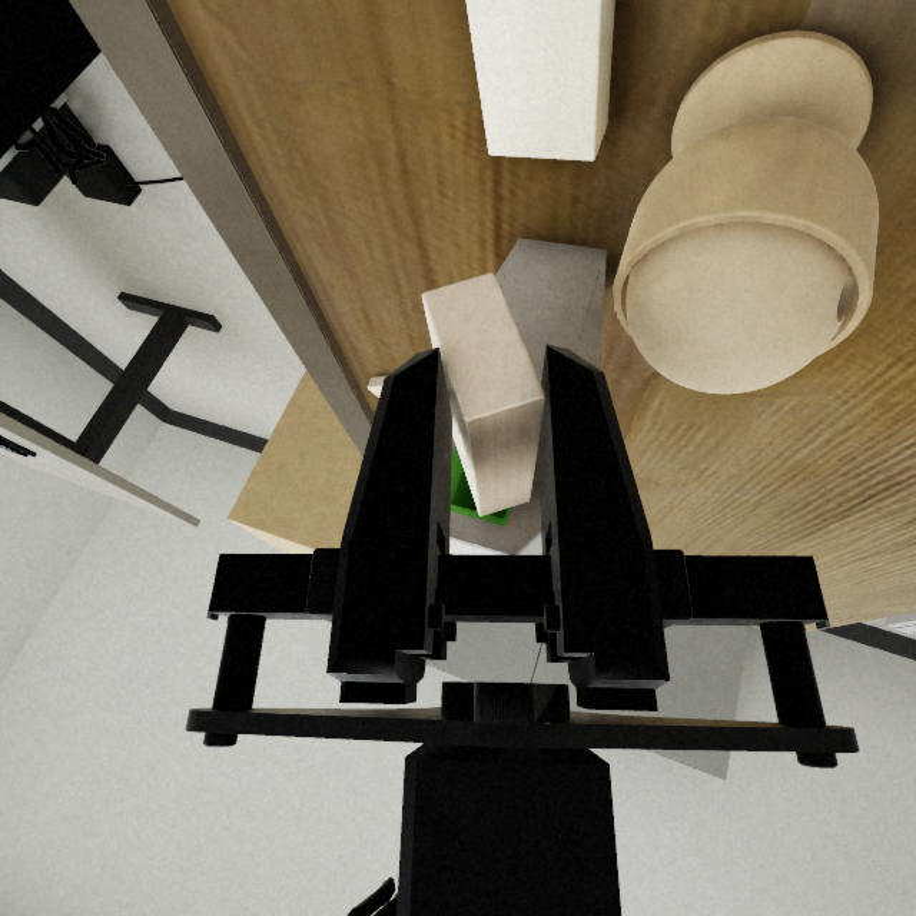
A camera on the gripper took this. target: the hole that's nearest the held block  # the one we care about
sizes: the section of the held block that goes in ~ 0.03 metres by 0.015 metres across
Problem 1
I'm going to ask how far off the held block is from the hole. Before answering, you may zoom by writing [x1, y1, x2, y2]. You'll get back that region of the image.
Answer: [350, 250, 670, 570]
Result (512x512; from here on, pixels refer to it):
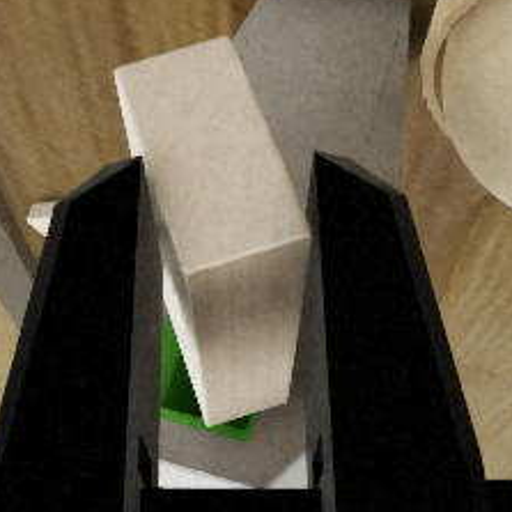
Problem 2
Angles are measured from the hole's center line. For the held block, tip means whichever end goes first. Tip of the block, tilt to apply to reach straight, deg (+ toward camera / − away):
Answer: 3°
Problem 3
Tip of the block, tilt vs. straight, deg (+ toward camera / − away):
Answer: -3°
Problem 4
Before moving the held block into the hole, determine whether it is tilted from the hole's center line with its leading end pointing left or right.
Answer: Left
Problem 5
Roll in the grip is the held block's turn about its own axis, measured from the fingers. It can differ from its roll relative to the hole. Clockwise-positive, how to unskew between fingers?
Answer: +18°
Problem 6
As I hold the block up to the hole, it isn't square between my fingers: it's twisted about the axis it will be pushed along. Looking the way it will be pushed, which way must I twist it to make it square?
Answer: Clockwise
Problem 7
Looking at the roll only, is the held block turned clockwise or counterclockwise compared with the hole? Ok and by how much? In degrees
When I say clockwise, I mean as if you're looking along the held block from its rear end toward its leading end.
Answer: 35° counterclockwise
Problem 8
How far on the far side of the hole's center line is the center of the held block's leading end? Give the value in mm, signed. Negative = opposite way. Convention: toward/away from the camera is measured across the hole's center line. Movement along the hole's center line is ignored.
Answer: -2.8
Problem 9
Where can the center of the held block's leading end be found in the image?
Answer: (221, 339)
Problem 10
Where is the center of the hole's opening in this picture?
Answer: (222, 331)
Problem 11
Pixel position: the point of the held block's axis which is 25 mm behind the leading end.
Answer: (217, 278)
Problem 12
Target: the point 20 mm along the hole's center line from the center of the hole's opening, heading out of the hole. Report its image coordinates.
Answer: (212, 280)
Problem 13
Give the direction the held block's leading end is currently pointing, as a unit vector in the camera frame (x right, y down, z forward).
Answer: [0.08, 0.38, 0.92]
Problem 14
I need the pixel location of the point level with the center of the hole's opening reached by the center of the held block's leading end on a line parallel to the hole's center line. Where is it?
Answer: (222, 345)
